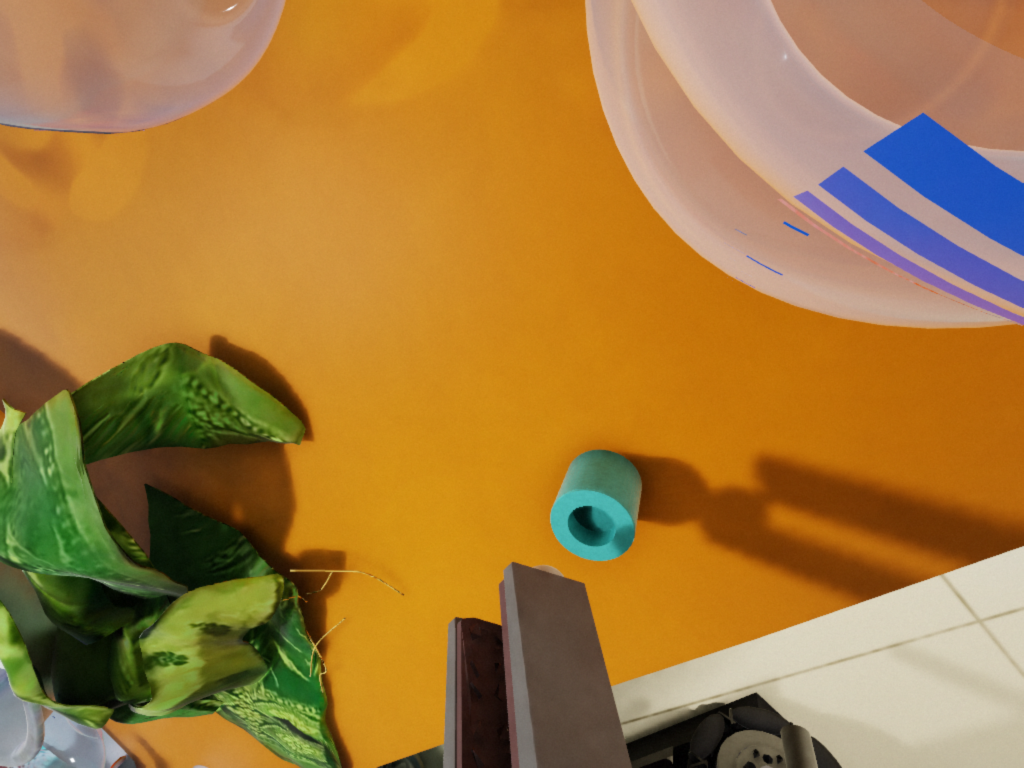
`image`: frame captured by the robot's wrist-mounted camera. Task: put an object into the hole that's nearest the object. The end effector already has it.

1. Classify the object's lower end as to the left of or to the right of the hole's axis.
Left

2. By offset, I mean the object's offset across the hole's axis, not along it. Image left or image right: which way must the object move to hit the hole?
Image right

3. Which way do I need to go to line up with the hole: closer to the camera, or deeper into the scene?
Closer to the camera.

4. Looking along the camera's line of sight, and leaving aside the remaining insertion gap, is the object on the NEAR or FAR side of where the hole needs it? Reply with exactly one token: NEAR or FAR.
FAR

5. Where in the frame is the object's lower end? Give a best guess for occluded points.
[547, 580]

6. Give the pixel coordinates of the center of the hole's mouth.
[591, 526]

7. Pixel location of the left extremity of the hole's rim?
[568, 518]

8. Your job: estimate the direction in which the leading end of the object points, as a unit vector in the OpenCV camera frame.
[0.32, -0.35, 0.88]

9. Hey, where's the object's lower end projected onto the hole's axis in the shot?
[576, 578]

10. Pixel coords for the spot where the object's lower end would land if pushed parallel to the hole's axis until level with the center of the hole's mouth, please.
[565, 529]
